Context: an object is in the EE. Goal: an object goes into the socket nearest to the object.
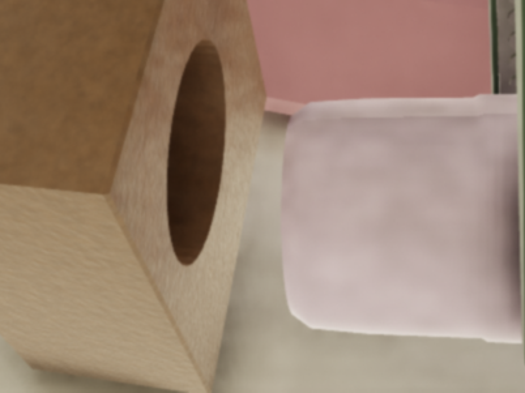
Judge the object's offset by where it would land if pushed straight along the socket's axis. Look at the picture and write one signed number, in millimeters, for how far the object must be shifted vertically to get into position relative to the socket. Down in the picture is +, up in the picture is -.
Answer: -8.7 mm
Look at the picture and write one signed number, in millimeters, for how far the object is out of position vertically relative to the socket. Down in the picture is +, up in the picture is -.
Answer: +8.7 mm
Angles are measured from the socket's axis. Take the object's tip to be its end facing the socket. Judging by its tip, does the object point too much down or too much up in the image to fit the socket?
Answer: down
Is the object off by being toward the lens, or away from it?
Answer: Toward the lens, 3.0 mm.
